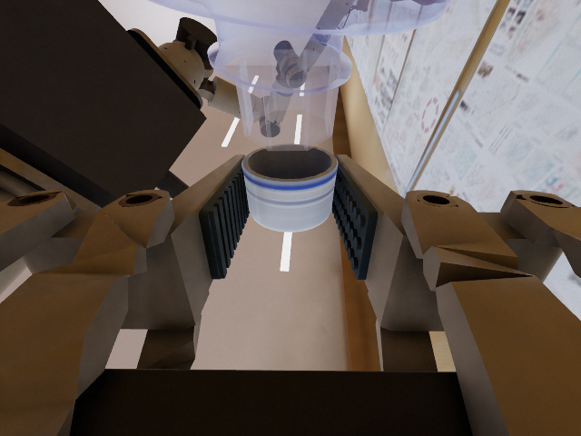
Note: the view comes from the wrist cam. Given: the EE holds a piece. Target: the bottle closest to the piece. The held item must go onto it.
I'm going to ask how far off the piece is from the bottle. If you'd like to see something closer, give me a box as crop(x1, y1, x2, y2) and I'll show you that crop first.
crop(230, 80, 380, 230)
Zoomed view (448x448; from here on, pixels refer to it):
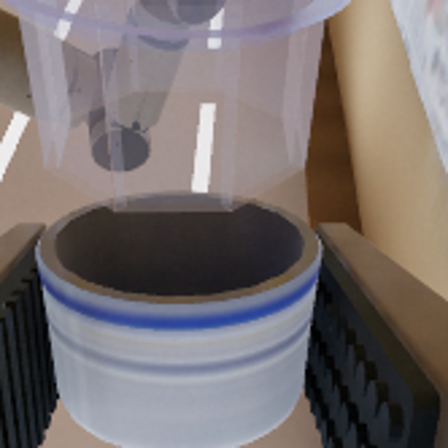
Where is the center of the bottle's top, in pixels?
(176, 141)
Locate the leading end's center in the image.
(178, 238)
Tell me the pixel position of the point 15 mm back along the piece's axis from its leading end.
(179, 346)
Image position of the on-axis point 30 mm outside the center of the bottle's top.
(180, 347)
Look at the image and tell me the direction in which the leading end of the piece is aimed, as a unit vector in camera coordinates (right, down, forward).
[-0.01, -0.80, -0.60]
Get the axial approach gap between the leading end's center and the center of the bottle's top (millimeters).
12.0
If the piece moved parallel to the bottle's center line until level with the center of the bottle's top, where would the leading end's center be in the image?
(177, 142)
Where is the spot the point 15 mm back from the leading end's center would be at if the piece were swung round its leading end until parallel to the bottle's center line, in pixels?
(180, 332)
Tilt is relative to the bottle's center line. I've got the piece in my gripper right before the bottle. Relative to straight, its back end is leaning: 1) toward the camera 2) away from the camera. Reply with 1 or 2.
1
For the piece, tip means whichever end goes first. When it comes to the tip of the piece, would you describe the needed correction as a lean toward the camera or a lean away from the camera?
Toward
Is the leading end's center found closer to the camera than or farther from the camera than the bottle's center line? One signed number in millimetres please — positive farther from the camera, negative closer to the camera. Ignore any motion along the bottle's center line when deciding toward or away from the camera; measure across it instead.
-0.2
